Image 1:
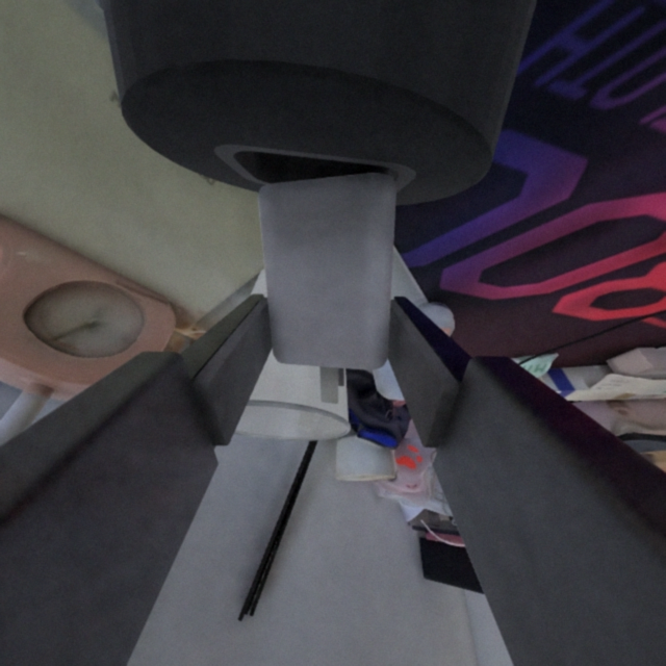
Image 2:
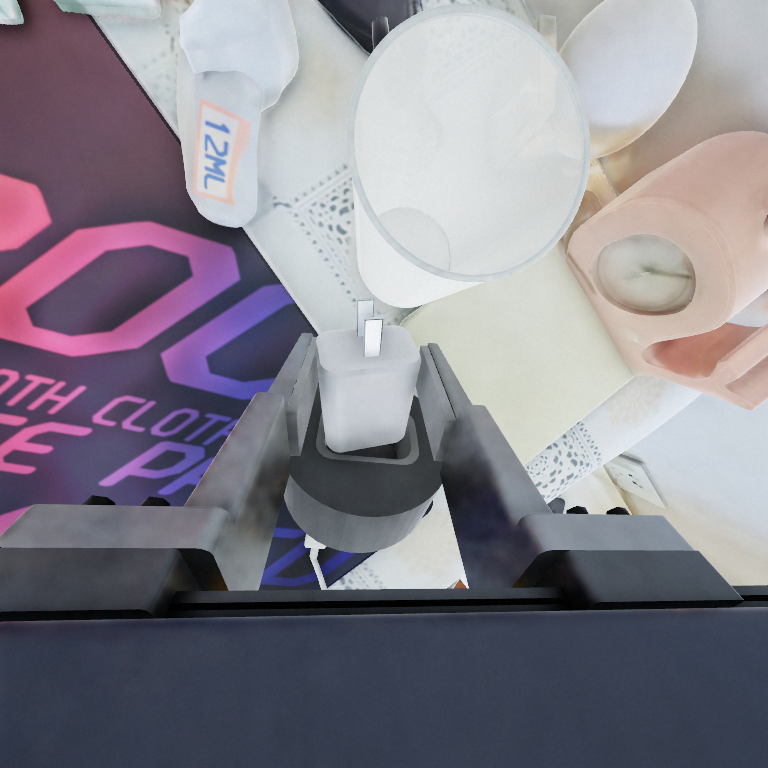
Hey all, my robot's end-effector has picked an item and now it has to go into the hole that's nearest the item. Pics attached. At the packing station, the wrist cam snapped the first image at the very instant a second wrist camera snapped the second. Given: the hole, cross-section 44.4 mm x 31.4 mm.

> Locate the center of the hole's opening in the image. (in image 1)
(319, 177)
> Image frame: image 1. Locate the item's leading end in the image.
(329, 190)
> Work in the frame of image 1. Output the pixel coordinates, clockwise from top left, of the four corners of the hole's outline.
(221, 147), (407, 168), (380, 196), (260, 183)
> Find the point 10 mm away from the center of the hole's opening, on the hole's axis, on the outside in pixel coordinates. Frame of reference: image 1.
(316, 214)
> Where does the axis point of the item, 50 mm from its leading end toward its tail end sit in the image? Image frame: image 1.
(332, 344)
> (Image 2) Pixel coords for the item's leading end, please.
(363, 428)
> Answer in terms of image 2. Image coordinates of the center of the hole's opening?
(369, 431)
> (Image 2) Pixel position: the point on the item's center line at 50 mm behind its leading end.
(367, 353)
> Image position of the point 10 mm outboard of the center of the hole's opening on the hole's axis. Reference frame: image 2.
(372, 419)
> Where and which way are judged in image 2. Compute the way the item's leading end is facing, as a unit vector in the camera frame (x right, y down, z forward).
[-0.08, 0.70, 0.71]
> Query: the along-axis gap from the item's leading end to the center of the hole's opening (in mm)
3.1 mm
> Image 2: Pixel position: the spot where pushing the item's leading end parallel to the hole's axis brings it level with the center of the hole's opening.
(362, 432)
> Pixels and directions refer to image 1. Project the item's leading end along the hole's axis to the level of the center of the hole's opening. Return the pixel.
(330, 178)
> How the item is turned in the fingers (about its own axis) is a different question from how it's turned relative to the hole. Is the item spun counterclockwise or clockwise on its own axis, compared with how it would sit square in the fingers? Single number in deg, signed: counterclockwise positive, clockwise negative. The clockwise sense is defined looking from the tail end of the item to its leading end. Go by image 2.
13
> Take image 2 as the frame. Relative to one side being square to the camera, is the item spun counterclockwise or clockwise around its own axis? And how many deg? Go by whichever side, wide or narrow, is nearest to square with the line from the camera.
Counterclockwise, 14°
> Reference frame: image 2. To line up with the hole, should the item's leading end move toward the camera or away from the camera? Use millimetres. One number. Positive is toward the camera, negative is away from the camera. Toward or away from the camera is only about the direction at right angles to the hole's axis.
-1.0
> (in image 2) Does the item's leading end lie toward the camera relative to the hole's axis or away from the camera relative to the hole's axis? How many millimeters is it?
Toward, 1.0 mm
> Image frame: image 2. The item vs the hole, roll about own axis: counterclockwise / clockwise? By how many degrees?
Counterclockwise, 13°
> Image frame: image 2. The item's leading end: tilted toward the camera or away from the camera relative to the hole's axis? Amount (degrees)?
Away, 6°
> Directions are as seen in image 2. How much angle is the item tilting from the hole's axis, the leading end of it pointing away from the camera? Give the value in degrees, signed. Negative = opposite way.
6
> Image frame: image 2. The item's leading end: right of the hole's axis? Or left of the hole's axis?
Left
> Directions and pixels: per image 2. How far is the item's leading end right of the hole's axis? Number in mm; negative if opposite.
-3.2
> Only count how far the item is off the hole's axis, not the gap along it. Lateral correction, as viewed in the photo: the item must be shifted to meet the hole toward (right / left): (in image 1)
Left
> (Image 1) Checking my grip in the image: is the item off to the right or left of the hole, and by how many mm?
Right, 3.3 mm
